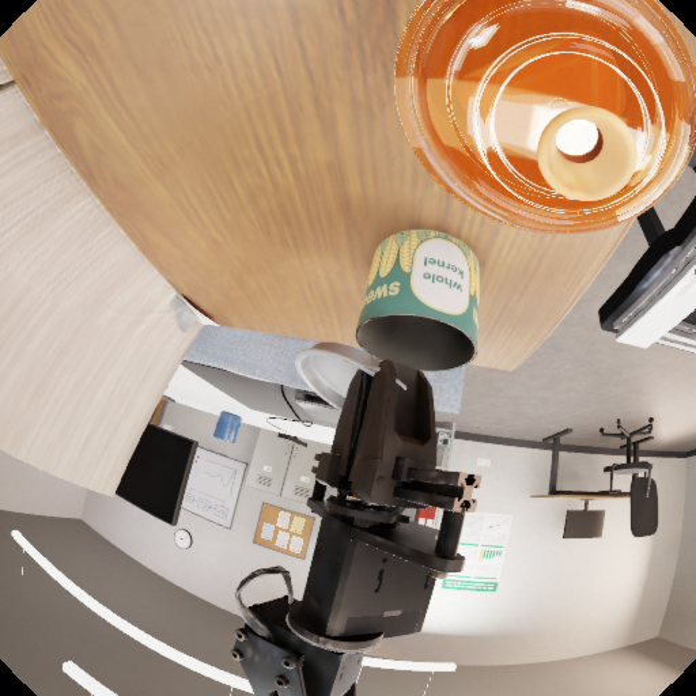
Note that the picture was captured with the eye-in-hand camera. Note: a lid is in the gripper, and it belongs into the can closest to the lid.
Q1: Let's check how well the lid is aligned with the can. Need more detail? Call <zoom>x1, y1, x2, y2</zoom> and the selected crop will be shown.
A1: <zoom>220, 190, 570, 540</zoom>
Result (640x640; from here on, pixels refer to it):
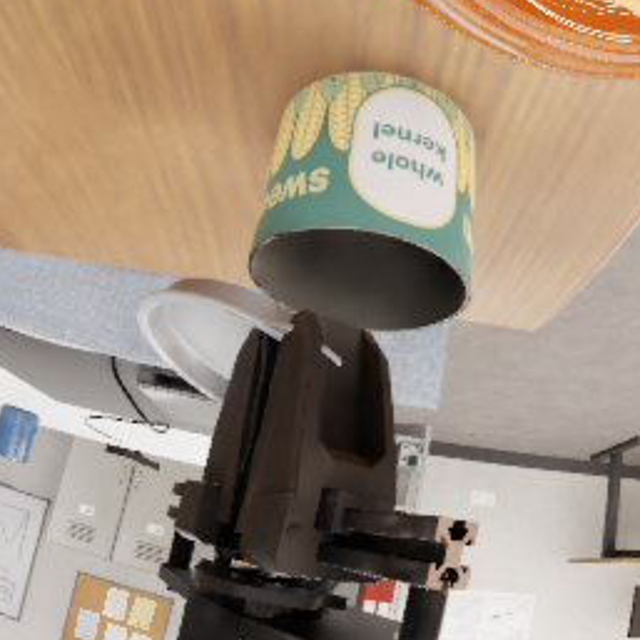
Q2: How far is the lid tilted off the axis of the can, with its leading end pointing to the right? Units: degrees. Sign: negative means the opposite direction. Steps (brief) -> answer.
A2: Leading end at [257, 349]
10 mm back along its center line: [239, 379]
If it were straight, that would be at [249, 384]
The difference has a component of 9.7 px to the left
At about 3.74 px/mm, that's 9.7 / 3.74 = 2.6 mm
Its back end leans asin(2.6 / 10) = 15° that way, so its leading end points to the right
So: 15
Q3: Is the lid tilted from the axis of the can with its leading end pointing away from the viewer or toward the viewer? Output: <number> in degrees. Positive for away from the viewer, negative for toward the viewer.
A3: 8
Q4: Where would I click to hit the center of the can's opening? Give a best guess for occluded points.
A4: [357, 286]
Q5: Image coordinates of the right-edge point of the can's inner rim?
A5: [461, 305]
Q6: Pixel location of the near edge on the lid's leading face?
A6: [263, 294]
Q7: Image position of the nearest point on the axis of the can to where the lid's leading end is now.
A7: [345, 366]
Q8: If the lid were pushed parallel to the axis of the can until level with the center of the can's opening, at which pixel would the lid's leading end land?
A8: [274, 270]
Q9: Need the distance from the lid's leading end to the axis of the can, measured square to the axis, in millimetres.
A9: 24.4 mm
